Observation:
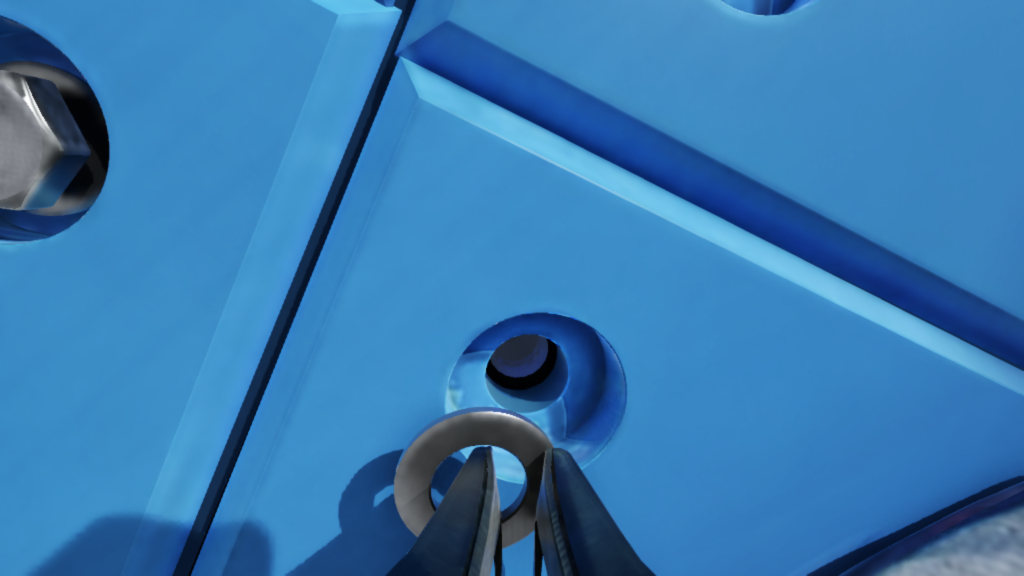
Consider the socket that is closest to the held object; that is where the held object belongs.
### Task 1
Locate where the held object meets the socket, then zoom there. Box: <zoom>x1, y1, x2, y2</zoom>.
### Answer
<zoom>240, 86, 730, 576</zoom>
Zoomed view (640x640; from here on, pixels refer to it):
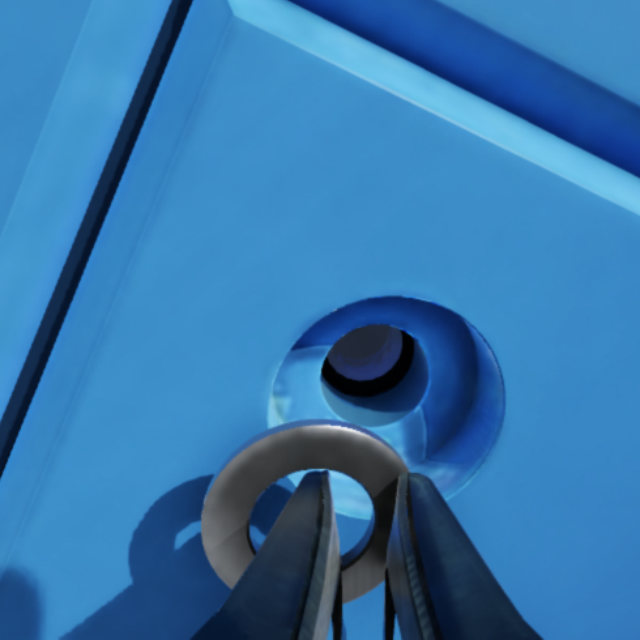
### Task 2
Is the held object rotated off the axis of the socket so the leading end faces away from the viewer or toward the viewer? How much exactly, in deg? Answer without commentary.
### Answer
toward, 4.5°
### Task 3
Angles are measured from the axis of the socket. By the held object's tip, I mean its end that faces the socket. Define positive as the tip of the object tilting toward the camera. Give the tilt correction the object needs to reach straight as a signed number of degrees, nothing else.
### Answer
-4.5
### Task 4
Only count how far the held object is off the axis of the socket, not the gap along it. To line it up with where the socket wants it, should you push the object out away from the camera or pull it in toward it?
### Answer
Pull in
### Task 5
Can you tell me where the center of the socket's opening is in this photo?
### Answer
(389, 411)
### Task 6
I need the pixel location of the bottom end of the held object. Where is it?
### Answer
(311, 512)
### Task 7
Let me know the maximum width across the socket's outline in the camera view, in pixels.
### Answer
238 px
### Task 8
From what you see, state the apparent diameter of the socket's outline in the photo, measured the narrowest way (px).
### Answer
217 px
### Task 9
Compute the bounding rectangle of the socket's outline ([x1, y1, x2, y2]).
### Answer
[269, 296, 504, 518]
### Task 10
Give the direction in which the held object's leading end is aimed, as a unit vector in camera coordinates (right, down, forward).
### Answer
[-0.15, -0.29, 0.95]
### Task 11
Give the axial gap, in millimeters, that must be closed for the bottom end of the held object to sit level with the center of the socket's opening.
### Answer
19 mm
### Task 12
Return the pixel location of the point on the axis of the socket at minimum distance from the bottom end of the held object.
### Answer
(411, 469)
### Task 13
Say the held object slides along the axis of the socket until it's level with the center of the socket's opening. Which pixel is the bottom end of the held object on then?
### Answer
(305, 447)
